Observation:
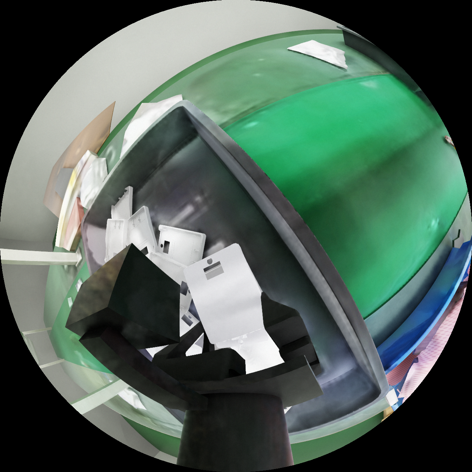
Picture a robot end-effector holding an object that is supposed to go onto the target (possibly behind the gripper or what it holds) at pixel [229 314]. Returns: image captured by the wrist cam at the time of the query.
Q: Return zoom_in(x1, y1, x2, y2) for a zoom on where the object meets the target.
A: zoom_in(130, 140, 340, 350)
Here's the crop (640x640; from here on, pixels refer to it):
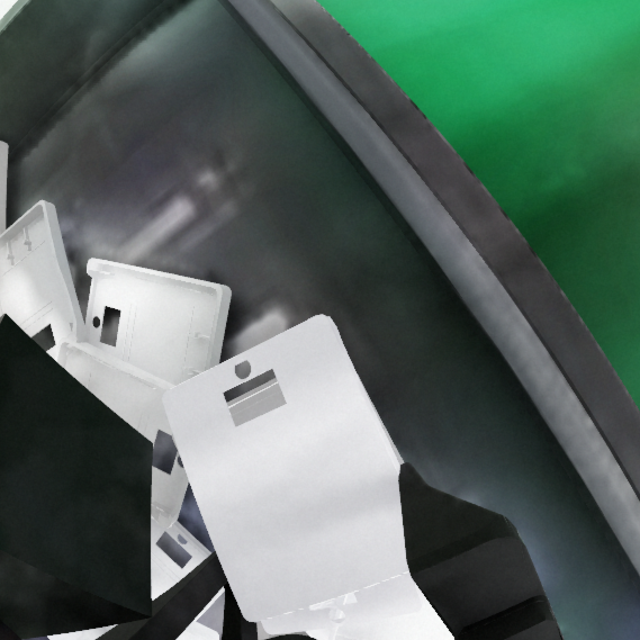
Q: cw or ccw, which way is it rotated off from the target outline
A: ccw
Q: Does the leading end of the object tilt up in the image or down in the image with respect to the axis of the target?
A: down
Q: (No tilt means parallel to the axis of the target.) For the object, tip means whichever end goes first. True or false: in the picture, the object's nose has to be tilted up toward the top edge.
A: True
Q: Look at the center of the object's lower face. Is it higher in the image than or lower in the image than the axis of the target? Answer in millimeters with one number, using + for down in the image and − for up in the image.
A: -27.4
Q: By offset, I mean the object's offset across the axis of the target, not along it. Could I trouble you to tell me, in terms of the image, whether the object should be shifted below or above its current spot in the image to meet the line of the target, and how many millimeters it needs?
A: Below, 27.4 mm
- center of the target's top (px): (304, 532)
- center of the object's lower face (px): (293, 473)
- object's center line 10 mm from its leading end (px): (283, 475)
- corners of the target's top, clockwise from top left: (190, 445), (350, 396), (426, 611), (265, 636)
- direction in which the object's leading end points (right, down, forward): [0.26, 0.28, 0.92]
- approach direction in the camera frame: [0.28, 0.08, 0.96]
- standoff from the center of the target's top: 13.4 mm
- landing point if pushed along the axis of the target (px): (306, 463)
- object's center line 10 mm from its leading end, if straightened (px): (283, 481)
